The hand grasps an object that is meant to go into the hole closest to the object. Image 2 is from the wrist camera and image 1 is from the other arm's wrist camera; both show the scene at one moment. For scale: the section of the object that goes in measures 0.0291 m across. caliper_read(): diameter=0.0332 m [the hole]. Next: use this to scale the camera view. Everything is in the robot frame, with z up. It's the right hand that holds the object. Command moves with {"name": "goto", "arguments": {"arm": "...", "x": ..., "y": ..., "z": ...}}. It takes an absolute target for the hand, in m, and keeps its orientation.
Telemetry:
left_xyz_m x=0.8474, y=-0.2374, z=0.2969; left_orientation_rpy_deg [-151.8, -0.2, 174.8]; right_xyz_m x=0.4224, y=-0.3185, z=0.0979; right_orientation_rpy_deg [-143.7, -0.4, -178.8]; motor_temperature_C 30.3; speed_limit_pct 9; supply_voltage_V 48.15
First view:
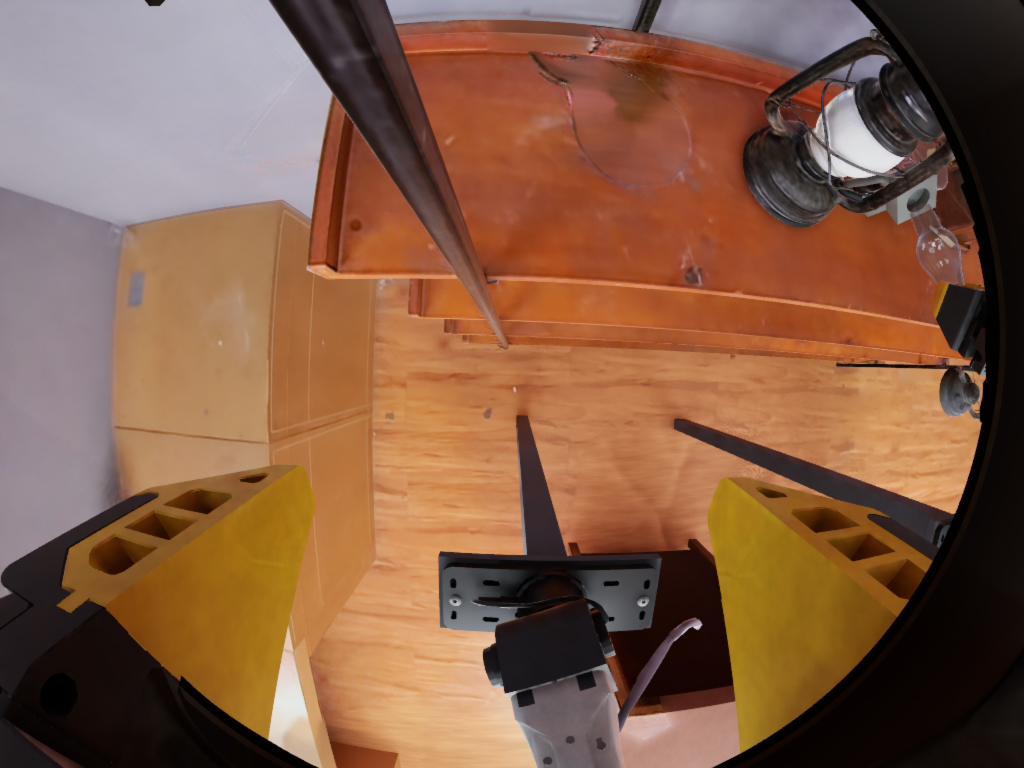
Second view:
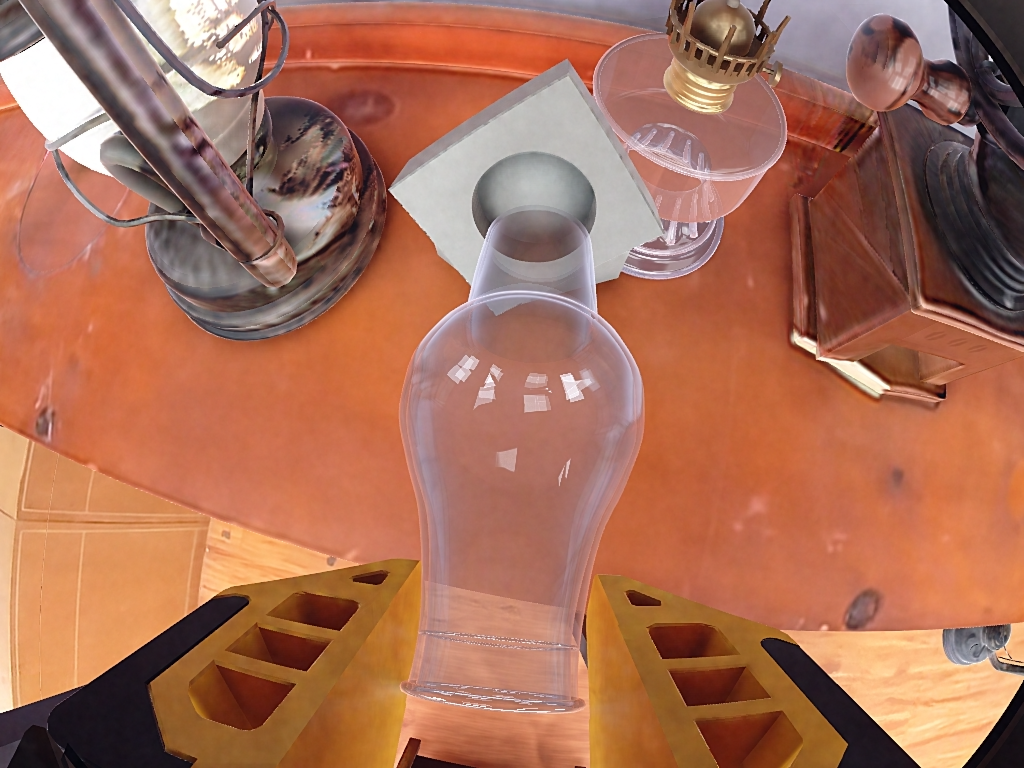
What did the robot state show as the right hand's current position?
x=0.4224, y=-0.3185, z=0.0979
